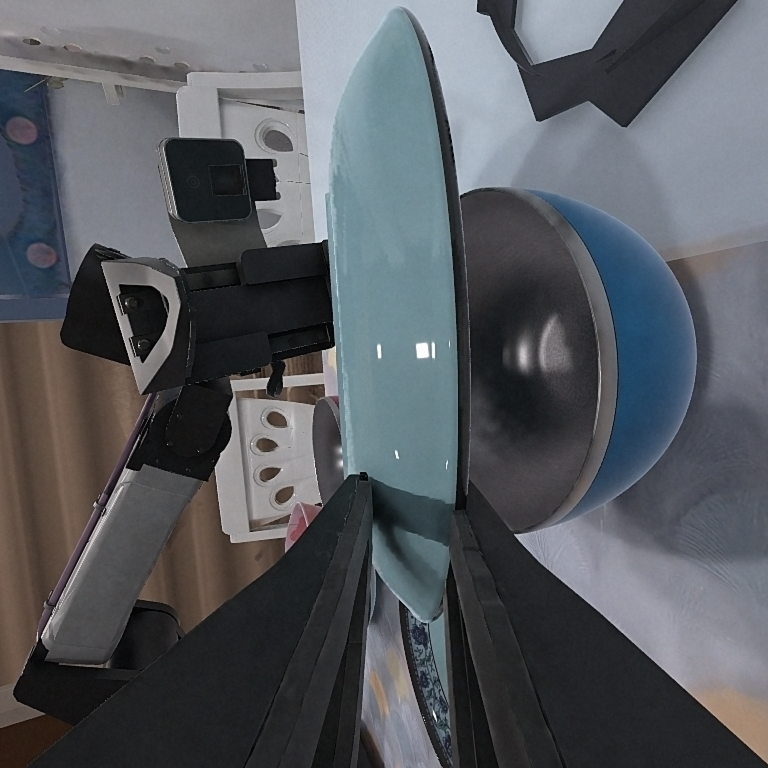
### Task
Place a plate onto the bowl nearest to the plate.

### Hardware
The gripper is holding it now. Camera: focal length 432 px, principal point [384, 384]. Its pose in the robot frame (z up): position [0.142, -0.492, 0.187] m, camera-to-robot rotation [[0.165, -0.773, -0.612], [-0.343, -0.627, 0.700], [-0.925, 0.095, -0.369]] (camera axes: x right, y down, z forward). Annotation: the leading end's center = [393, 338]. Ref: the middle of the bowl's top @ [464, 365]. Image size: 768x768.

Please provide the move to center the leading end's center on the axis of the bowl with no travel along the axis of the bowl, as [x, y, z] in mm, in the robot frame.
[-6.3, -11.5, 0.0]

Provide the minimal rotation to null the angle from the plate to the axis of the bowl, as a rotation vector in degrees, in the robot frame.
[13, 9, 0]

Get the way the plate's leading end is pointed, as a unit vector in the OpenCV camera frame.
[0.99, -0.07, 0.11]

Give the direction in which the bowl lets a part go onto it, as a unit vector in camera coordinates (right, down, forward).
[0.92, -0.09, 0.37]

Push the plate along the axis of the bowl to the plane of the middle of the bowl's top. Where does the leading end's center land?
[454, 334]

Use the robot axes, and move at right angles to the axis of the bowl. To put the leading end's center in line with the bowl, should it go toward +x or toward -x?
-x

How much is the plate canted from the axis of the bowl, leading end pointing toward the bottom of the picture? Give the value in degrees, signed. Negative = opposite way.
1

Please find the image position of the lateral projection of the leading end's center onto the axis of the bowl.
[402, 371]

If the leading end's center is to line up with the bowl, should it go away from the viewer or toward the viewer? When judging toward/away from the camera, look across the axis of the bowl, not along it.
Toward

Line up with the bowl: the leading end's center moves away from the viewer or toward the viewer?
Toward

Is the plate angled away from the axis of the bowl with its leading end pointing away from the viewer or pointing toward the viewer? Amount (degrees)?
Toward, 16°

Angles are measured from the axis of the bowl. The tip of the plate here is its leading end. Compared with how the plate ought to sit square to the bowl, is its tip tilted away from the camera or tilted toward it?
Toward it

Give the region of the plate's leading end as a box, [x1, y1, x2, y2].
[369, 7, 473, 619]

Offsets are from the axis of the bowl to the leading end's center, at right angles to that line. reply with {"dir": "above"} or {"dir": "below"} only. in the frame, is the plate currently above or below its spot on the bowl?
{"dir": "above"}

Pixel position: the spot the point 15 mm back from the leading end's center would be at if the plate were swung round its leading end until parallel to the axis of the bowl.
[354, 340]
